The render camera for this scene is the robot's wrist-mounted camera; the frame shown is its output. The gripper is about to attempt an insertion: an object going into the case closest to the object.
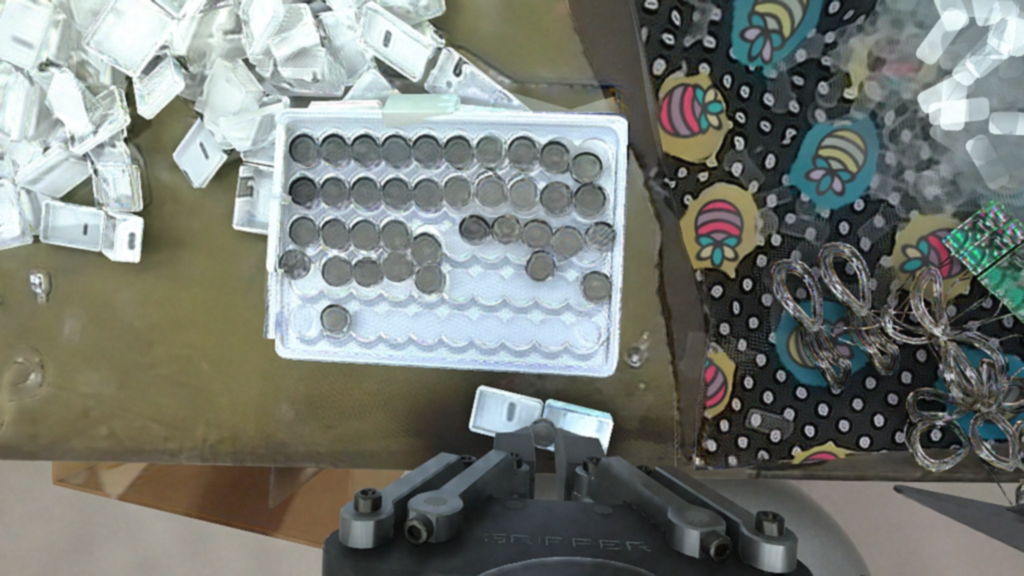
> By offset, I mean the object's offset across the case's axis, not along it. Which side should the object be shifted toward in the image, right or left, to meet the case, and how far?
Right, 12 mm
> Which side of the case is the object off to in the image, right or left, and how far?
Left, 12 mm
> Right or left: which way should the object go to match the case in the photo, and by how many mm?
Right, 12 mm
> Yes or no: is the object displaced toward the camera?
Yes
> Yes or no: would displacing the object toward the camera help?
No
